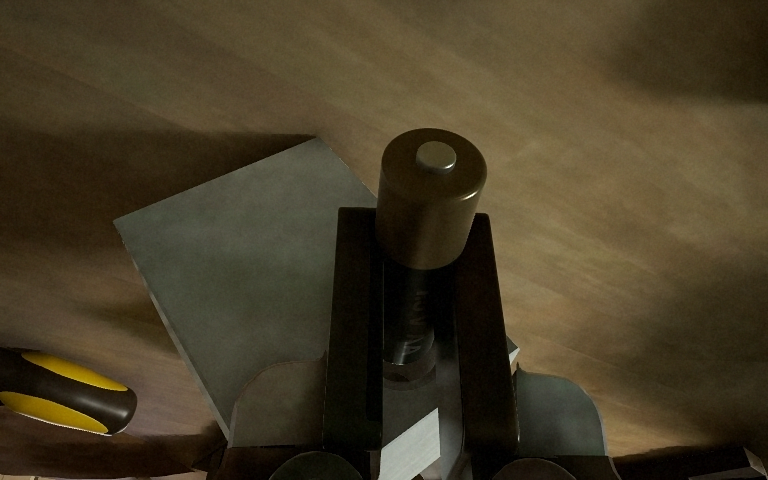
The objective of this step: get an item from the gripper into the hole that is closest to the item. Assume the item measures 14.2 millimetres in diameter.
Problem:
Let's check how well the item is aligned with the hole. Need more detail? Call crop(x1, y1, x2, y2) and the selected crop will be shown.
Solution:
crop(240, 150, 560, 470)
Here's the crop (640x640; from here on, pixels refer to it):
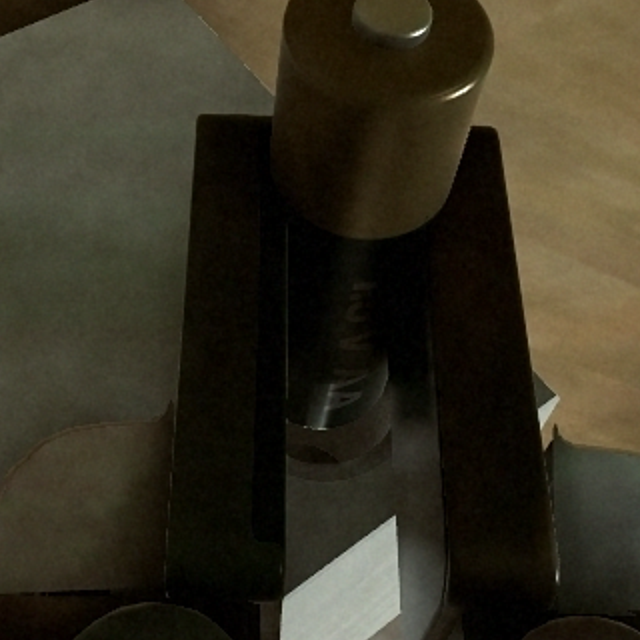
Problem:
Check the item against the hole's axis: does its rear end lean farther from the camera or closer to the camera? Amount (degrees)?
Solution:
Closer, 1 degree
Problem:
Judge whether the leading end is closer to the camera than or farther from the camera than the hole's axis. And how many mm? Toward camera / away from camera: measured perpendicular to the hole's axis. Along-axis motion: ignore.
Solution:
Farther, 1.8 mm
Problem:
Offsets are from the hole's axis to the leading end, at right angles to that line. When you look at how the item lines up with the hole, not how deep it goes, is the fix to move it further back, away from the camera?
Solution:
No
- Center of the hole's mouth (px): [320, 390]
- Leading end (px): [316, 369]
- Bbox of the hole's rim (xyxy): [243, 323, 397, 464]
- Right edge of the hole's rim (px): [397, 408]
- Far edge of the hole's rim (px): [334, 324]
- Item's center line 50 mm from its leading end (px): [393, 11]
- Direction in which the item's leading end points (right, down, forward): [-0.08, 0.61, 0.79]
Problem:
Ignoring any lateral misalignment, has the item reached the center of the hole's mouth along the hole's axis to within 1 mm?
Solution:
Yes
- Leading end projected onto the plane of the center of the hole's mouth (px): [316, 372]
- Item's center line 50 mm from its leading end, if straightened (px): [393, 5]
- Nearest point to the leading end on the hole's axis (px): [321, 387]
